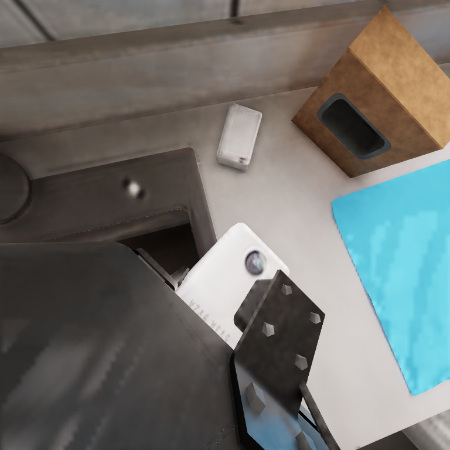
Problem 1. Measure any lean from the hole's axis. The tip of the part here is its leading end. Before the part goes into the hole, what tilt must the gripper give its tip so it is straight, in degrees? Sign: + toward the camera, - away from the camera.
+18°
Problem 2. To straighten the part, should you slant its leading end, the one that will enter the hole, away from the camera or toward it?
toward
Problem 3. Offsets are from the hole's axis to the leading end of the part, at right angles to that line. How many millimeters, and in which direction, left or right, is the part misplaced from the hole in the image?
4.3 mm, right
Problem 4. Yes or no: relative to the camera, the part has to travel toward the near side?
No
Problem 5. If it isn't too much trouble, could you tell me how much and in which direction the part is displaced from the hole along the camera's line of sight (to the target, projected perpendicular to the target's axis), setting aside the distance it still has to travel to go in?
4.1 mm toward the camera
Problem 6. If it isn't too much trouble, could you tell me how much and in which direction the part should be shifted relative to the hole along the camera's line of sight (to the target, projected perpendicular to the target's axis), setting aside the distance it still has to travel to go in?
4.1 mm away from the camera
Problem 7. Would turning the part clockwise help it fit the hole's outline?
Yes.
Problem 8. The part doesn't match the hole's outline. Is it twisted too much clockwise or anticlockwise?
anticlockwise
